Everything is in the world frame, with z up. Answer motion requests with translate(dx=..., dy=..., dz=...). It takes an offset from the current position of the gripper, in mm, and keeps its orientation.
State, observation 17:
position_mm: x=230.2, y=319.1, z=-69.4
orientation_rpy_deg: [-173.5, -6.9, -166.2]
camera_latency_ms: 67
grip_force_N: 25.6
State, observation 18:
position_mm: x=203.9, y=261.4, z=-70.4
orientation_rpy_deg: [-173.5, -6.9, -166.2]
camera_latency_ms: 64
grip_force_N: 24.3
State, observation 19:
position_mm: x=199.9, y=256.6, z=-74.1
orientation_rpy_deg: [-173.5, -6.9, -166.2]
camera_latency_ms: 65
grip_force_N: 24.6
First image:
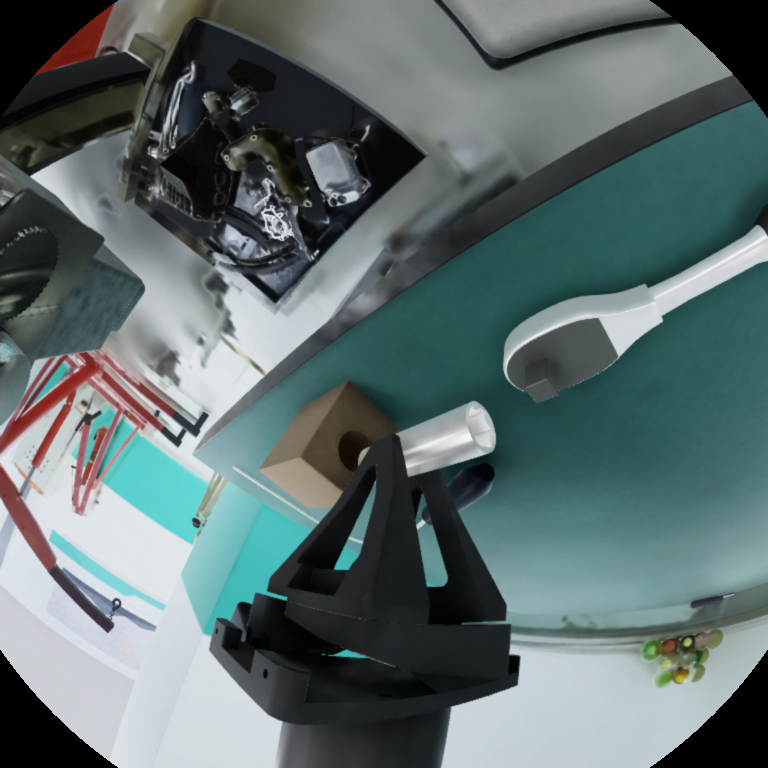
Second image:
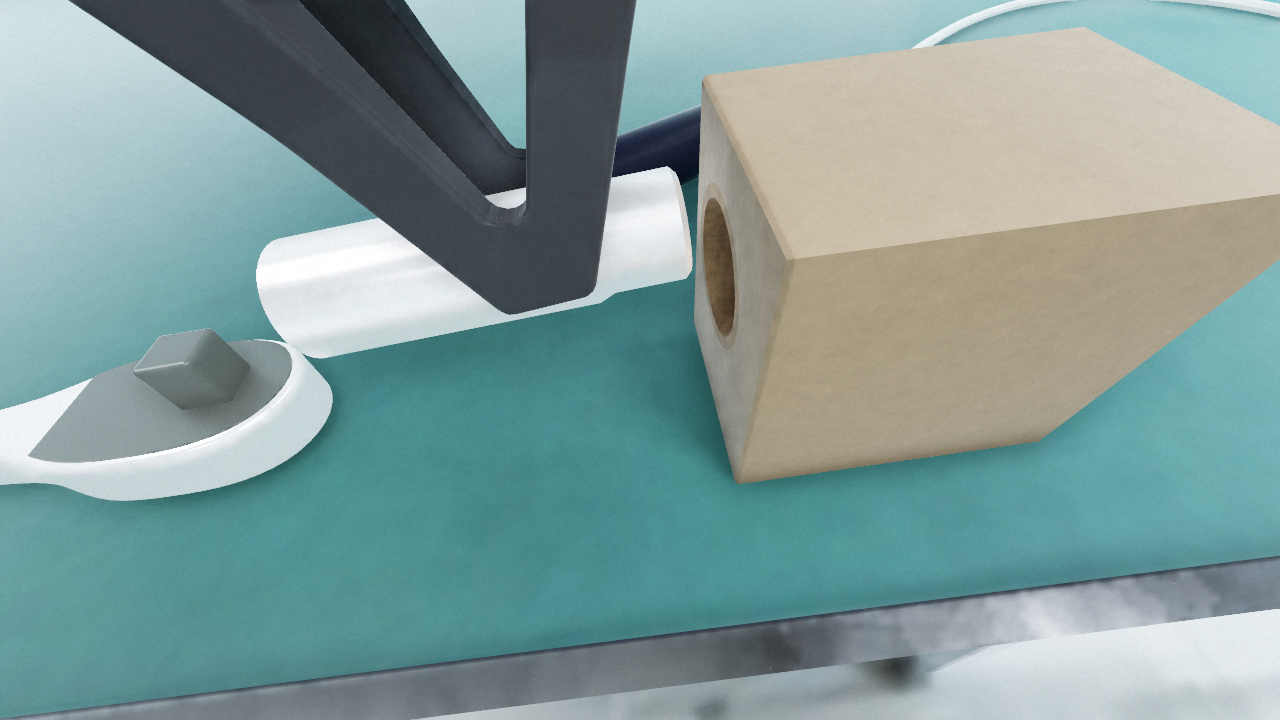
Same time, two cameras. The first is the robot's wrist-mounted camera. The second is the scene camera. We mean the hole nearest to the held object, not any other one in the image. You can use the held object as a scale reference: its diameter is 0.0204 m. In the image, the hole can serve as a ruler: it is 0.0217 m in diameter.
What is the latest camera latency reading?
65 ms
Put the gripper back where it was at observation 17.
translate(dx=30.3, dy=62.5, dz=4.7)
